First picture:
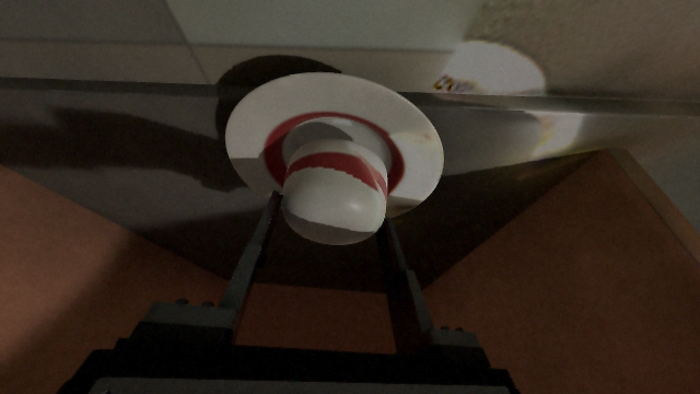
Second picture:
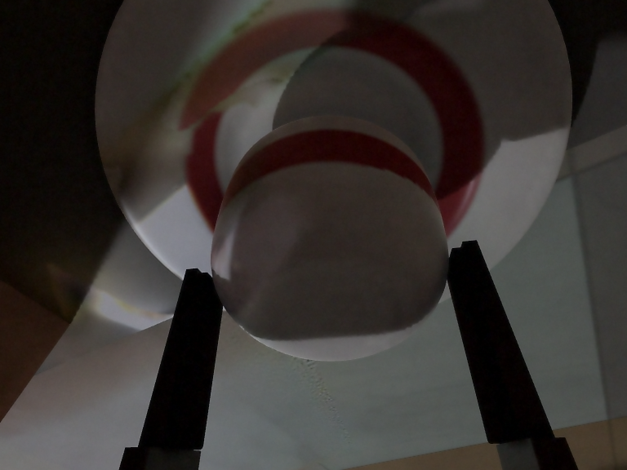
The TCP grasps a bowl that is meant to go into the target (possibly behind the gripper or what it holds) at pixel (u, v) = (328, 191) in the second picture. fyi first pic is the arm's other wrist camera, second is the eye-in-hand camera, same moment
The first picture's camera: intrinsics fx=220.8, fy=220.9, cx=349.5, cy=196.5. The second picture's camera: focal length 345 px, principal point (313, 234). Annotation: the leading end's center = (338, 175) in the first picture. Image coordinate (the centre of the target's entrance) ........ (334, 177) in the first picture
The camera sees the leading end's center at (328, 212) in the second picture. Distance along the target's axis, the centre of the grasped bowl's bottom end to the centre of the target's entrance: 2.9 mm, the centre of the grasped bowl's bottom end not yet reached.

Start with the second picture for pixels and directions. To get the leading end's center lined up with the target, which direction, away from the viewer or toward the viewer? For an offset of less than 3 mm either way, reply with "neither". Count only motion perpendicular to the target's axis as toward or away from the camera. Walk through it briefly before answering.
The second picture: leading end at (328, 212), target at (328, 191)
The first picture: leading end at (338, 175), target at (334, 177)
Let g be the gap along the axis, d the offset away from the second picture's camera, and s the offset to the right in the second picture
s ≈ 0.0 mm
In the second picture it looks 8.2 mm out along the axis: 0.51 g + 0.86 d = 8.2
In the first picture it looks -2.2 mm out along the axis: 0.79 g - 0.59 d - 0.19 s = -2.2
Solving: g = 3.0 mm, d = 7.8 mm
Final answer: Toward

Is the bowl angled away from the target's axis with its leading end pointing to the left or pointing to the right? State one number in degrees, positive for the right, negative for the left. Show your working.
Leading end at (328, 212)
50 mm back along its center line: (327, 314)
If it were straight, that would be at (330, 313)
The difference has a component of 3.3 px to the left
At about 3.6 px/mm, that's 3.3 / 3.6 = 0.9 mm
Its tail end leans asin(0.9 / 50) = 1° that way, so its leading end points to the right
Final answer: 1

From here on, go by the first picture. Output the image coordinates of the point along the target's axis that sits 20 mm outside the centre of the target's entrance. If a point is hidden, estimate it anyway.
(331, 197)

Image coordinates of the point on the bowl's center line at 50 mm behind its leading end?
(331, 232)

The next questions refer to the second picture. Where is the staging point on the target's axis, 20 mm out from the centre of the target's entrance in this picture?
(328, 221)

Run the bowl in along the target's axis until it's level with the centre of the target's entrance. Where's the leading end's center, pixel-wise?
(328, 208)

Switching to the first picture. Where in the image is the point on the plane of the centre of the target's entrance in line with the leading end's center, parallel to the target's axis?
(338, 172)

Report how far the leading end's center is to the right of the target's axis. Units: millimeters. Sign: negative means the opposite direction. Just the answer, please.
2.5

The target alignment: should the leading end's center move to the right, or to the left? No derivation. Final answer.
Left
